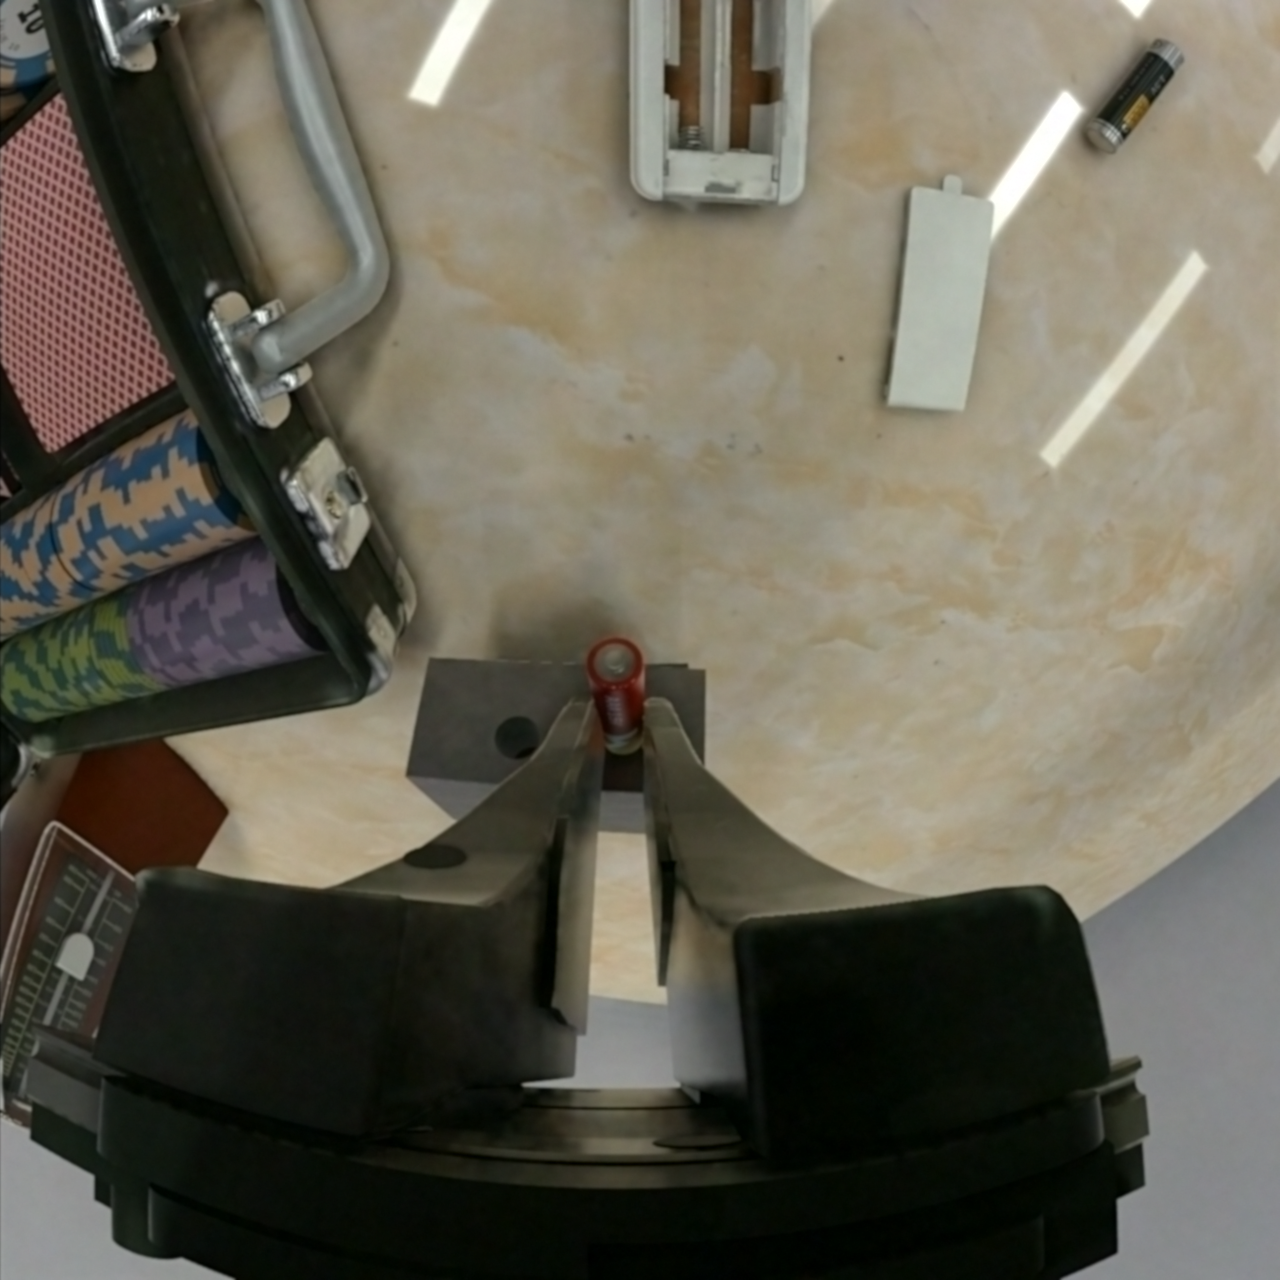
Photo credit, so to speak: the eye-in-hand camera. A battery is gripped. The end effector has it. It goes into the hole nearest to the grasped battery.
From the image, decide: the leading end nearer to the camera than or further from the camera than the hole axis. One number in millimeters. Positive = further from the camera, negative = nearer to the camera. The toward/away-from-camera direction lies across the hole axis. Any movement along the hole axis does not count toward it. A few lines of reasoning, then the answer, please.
Leading end at [623, 734], hole at [666, 745]
Gap along the axis ≈ 3.0 mm
Pushed straight in, it lands at [623, 739]
Its miss has a component of 7.6 px further from the camera
Scale that way ≈ 3.88 px/mm
Offset = 7.6 / 3.88 = 2.0 mm
Answer: +2.0
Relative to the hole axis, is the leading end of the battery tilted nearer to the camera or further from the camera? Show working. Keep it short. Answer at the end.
Leading end at [623, 734]
30 mm back along its center line: [617, 689]
If it were straight, that would be at [616, 679]
The difference has a component of 9.3 px nearer to the camera
At about 4.62 px/mm, that's 9.3 / 4.62 = 2.0 mm
Its back end leans asin(2.0 / 30) = 4° that way, so its leading end points further from the camera
Answer: Further
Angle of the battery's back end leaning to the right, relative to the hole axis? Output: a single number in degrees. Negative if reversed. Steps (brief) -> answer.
Leading end at [623, 734]
30 mm back along its center line: [617, 689]
If it were straight, that would be at [616, 679]
The difference has a component of 0.8 px to the right
At about 5.12 px/mm, that's 0.8 / 5.12 = 0.2 mm
Its back end leans asin(0.2 / 30) = 0° that way
Answer: 0
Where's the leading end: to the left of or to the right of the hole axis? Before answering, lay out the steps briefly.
Leading end at [623, 734], hole at [666, 745]
Gap along the axis ≈ 3.0 mm
Pushed straight in, it lands at [623, 739]
Its miss has a component of 42.3 px to the left
Scale that way ≈ 4.15 px/mm
Offset = 42.3 / 4.15 = 10.2 mm
Answer: Left
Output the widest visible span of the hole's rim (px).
48 px
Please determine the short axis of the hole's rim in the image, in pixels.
44 px
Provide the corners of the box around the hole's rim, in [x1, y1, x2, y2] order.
[642, 723, 689, 767]
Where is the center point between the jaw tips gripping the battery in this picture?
[619, 684]
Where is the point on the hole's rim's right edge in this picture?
[689, 744]
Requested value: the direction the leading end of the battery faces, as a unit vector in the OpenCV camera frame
[0.01, 0.43, 0.90]
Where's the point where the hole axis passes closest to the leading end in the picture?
[666, 740]
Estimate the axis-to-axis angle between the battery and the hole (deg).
4 degrees
